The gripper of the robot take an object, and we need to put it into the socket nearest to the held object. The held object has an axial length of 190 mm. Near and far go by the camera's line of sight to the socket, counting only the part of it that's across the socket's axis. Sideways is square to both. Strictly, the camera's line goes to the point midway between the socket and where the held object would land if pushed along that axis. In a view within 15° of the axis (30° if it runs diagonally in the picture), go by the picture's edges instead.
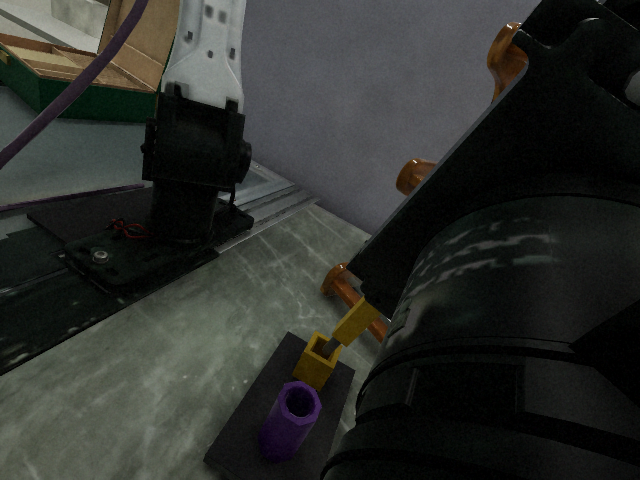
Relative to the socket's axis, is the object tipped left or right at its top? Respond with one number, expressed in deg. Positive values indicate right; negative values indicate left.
+11

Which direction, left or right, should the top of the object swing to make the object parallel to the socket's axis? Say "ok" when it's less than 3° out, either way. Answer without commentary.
left

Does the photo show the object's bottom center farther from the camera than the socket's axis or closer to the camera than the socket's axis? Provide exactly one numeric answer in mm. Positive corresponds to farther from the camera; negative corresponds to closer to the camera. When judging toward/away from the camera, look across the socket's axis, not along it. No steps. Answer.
-4.8

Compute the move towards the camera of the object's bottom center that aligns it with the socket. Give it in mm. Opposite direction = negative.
-4.8

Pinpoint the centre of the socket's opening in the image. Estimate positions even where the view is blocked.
(324, 348)

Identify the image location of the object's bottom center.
(325, 352)

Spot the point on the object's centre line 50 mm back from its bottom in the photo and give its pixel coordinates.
(363, 312)

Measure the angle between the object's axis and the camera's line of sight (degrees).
49°

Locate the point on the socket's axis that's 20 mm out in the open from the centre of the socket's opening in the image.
(333, 331)

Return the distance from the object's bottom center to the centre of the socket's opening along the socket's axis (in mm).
2.3 mm

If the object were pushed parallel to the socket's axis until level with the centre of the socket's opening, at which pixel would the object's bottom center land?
(324, 354)

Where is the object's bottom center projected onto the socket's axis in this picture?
(325, 346)
